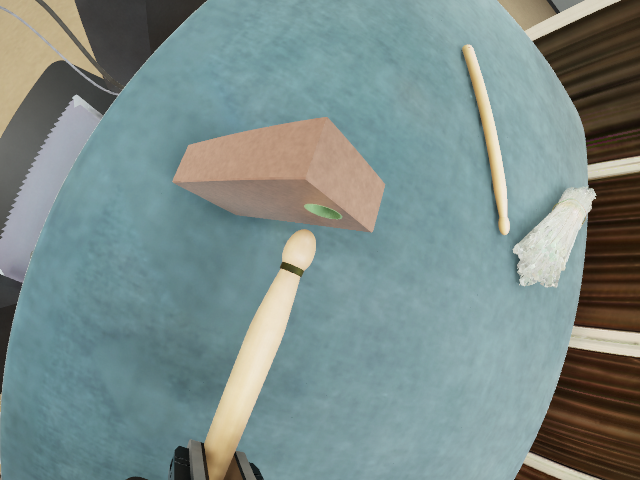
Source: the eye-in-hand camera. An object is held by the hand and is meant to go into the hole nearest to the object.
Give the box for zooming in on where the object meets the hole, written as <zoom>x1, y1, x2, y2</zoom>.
<zoom>220, 160, 410, 350</zoom>
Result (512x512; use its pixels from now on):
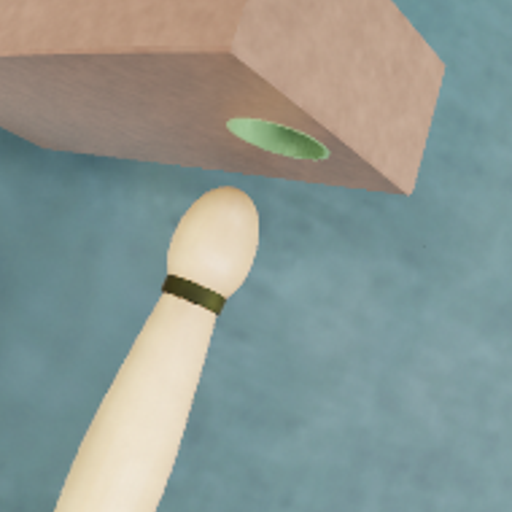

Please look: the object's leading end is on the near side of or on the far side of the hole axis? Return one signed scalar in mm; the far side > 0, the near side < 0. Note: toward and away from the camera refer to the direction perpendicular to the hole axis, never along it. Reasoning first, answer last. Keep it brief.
Leading end at x=237, y=190, hole at x=277, y=139
Gap along the axis ≈ 5.3 mm
Pushed straight in, it lands at x=247, y=161
Its miss has a component of 29.5 px to the far side
Scale that way ≈ 1.54 px/mm
Offset = 29.5 / 1.54 = 19.2 mm
Answer: 19.2

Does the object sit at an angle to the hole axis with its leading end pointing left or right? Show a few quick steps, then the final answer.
Leading end at x=237, y=190
50 mm back along its center line: x=122, y=465
If it were straight, that would be at x=148, y=473
The difference has a component of 26.9 px left
At about 6.06 px/mm, that's 26.9 / 6.06 = 4.4 mm
Its tail end leans asin(4.4 / 50) = 5° that way, so its leading end points right
Answer: Right

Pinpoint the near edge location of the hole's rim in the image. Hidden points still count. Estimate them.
x=282, y=126

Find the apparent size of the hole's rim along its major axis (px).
99 px

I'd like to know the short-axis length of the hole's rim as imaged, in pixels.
26 px

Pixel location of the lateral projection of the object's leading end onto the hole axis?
x=267, y=173
